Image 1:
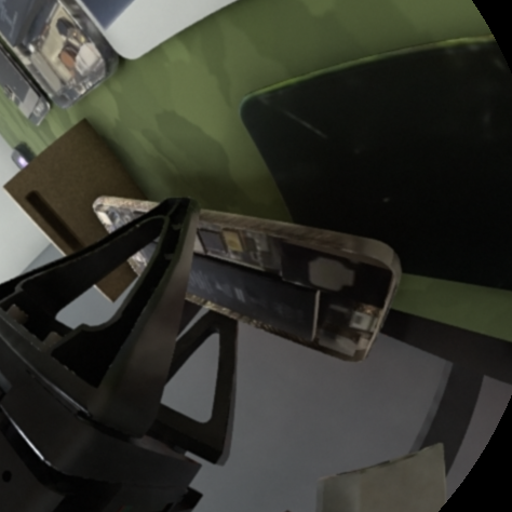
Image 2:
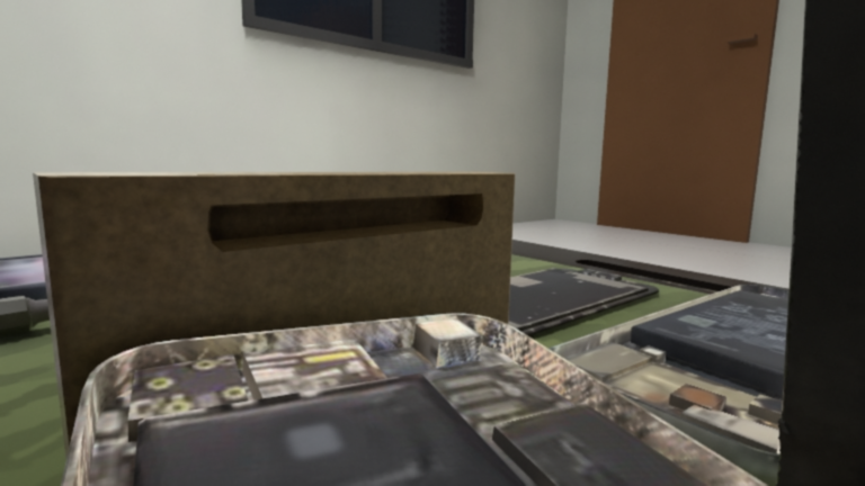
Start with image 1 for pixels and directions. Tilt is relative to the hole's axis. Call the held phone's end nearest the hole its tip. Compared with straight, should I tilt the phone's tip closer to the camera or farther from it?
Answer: Farther from the camera.
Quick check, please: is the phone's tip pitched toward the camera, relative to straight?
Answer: Yes
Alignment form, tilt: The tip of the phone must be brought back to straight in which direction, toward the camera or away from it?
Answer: The tip must be brought back 13° away from the camera.
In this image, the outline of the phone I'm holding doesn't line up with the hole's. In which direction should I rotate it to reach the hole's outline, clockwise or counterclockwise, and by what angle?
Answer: Counterclockwise, 3°.
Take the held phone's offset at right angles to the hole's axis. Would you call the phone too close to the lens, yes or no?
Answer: No
